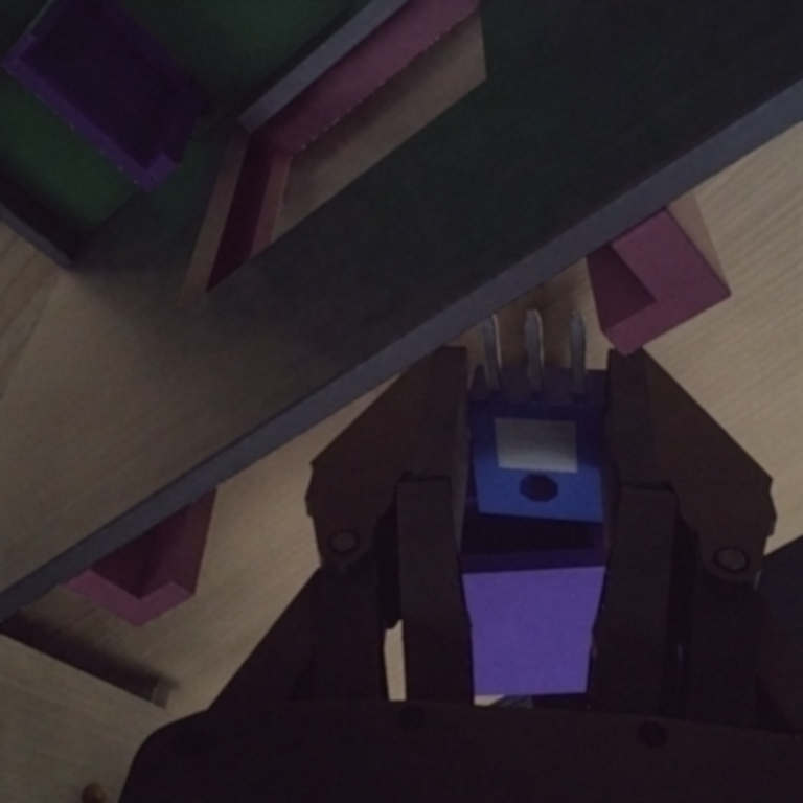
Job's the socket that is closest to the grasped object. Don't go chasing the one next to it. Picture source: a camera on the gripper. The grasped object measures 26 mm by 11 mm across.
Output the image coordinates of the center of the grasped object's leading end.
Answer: [543, 498]
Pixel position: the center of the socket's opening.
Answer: [516, 522]
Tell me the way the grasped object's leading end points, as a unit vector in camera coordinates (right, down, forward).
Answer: [0.13, 0.75, 0.65]
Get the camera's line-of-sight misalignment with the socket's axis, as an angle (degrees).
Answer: 40°
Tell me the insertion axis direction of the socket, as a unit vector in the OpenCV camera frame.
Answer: [0.12, 0.73, 0.67]
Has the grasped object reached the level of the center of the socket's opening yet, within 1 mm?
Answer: Yes
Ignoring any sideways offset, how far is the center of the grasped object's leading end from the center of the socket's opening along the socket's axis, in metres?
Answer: 0.0010 m
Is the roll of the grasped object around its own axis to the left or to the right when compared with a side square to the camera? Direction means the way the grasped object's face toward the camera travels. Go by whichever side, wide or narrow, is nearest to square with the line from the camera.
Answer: Left
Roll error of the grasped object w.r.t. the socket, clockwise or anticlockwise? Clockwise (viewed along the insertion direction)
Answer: Clockwise
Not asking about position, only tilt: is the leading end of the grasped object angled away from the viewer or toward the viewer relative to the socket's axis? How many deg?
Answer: Toward, 2°
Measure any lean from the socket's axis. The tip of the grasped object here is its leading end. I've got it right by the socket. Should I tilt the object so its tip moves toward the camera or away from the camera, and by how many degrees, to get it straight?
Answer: Tip away from the camera, 2°
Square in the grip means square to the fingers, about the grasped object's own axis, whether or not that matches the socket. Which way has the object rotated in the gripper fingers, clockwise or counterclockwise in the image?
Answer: Clockwise
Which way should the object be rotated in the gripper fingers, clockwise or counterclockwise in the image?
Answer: Counterclockwise
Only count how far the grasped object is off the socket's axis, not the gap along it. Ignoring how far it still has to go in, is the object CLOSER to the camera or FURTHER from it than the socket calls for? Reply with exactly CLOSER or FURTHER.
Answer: FURTHER
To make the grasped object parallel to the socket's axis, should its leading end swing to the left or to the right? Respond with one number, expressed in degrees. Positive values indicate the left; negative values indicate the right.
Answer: +1
